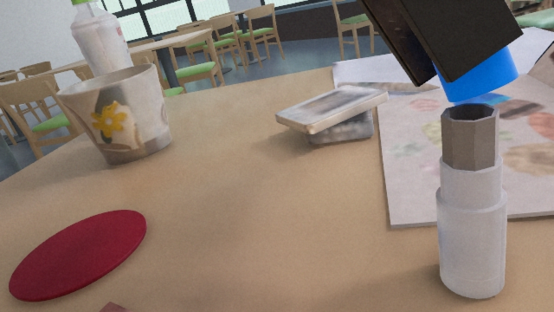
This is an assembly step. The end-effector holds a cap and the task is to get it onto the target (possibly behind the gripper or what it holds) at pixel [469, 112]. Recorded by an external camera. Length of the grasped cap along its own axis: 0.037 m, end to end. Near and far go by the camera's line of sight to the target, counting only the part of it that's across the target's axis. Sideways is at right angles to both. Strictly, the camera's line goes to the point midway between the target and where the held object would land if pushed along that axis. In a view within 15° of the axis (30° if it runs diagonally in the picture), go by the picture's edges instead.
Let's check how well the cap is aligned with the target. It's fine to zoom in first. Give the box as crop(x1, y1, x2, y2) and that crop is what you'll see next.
crop(390, 20, 530, 160)
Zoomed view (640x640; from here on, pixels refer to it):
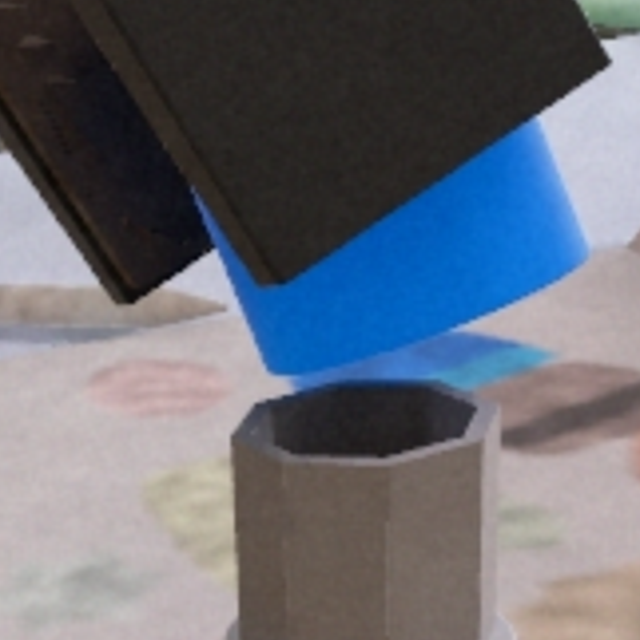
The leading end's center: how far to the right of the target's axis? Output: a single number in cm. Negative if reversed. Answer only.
0.42
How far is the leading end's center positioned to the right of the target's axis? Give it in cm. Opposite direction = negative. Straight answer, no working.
0.42
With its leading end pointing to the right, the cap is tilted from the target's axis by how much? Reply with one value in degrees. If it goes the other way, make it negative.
19
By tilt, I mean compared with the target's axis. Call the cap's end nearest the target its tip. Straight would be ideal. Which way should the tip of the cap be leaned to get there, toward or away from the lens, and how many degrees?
Away from the lens, 9°
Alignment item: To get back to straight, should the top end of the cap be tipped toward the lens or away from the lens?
The top end should be tipped 9° toward the lens.
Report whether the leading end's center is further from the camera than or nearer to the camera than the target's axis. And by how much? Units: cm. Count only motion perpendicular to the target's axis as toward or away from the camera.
1.06 cm further
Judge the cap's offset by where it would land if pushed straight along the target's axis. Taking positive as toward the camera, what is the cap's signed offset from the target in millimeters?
-10.6 mm
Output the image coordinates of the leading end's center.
(421, 315)
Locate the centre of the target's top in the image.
(362, 420)
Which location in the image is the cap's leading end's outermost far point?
(427, 290)
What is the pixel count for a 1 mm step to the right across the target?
14.4
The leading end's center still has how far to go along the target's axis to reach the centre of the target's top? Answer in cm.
0.48 cm
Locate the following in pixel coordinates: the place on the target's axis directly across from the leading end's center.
(361, 363)
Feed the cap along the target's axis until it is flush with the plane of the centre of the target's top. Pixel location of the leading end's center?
(421, 370)
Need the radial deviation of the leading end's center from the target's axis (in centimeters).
1.14
